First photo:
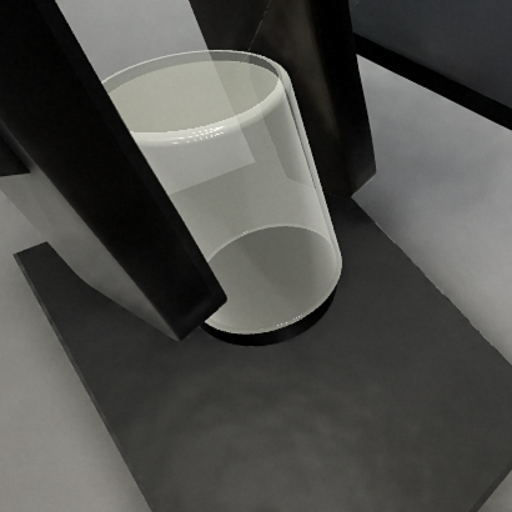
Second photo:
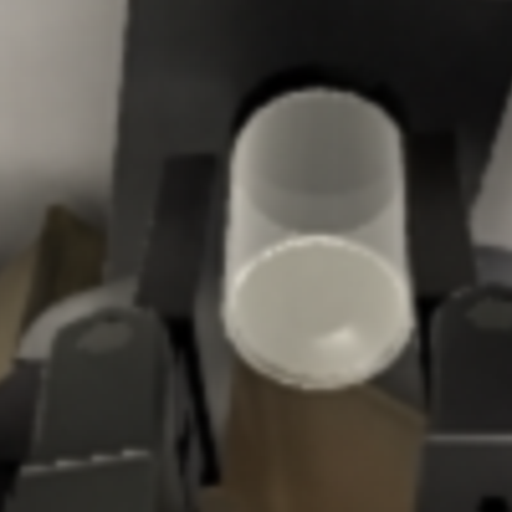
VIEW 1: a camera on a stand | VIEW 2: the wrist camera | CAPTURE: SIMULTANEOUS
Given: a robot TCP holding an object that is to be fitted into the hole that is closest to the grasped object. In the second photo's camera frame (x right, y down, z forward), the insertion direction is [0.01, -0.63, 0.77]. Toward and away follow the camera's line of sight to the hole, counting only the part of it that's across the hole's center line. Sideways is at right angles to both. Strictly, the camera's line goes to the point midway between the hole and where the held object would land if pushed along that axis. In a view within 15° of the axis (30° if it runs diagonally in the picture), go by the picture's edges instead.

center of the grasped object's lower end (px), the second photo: [320, 166]
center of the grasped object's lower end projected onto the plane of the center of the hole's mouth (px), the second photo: [320, 142]
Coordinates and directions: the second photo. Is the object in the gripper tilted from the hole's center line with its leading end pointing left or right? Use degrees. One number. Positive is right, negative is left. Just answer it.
1
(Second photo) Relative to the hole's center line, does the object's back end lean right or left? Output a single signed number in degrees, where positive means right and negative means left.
-1
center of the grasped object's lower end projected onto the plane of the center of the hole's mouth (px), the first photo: [272, 286]
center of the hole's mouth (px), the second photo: [321, 132]
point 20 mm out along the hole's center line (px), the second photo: [323, 241]
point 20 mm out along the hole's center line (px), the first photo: [250, 207]
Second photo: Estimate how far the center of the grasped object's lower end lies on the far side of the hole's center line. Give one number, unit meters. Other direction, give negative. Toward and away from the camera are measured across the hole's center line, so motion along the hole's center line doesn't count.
0.002
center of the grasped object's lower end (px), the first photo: [269, 272]
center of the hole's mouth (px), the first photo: [265, 279]
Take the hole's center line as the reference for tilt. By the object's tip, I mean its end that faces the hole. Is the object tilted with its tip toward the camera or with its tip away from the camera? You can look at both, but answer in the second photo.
It's tilted 14° with its tip away from the camera.
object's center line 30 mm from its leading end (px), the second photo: [318, 300]
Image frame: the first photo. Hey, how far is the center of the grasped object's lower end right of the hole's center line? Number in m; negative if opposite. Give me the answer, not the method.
0.001
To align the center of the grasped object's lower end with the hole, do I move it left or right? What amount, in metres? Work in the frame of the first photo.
left, 0.001 m
